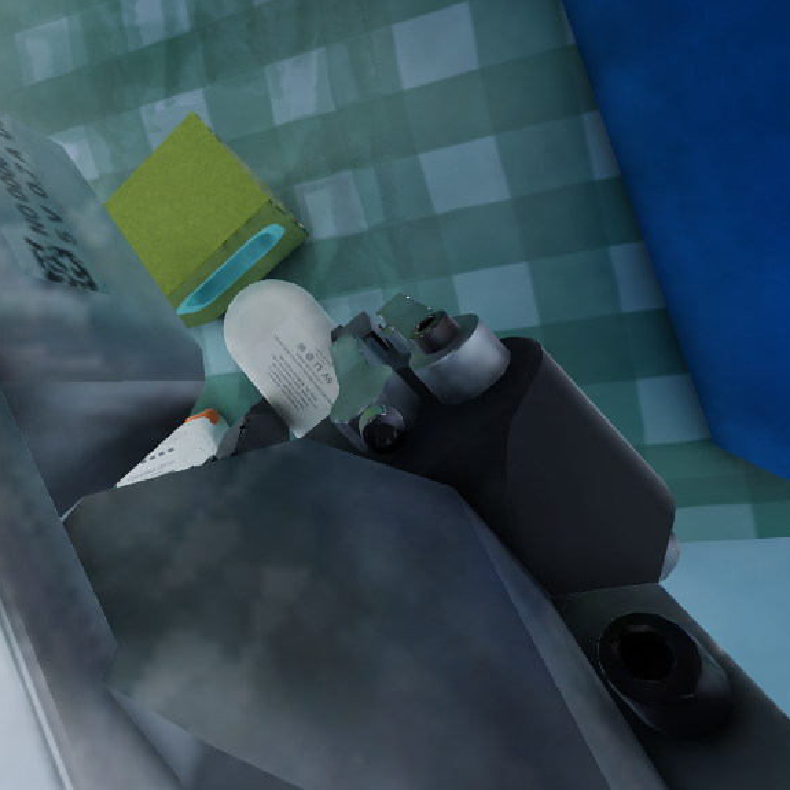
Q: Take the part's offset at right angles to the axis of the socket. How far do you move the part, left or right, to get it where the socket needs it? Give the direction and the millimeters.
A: 2 mm right
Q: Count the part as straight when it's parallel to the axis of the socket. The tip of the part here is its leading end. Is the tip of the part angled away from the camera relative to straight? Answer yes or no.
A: yes
